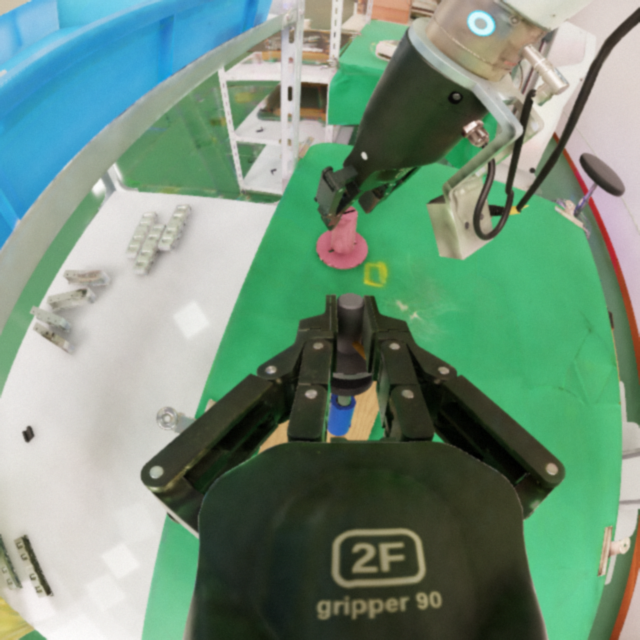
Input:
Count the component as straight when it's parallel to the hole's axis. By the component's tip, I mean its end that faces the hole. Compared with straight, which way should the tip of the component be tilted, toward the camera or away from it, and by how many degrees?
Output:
Toward the camera, 2°
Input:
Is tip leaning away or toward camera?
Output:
away
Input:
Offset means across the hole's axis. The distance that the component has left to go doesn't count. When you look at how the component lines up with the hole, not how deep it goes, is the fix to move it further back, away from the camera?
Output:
Yes
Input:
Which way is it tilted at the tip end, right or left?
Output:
right
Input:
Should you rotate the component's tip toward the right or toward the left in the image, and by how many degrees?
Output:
Toward the left, 5°
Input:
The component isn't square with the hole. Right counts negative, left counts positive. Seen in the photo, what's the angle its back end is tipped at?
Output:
5°
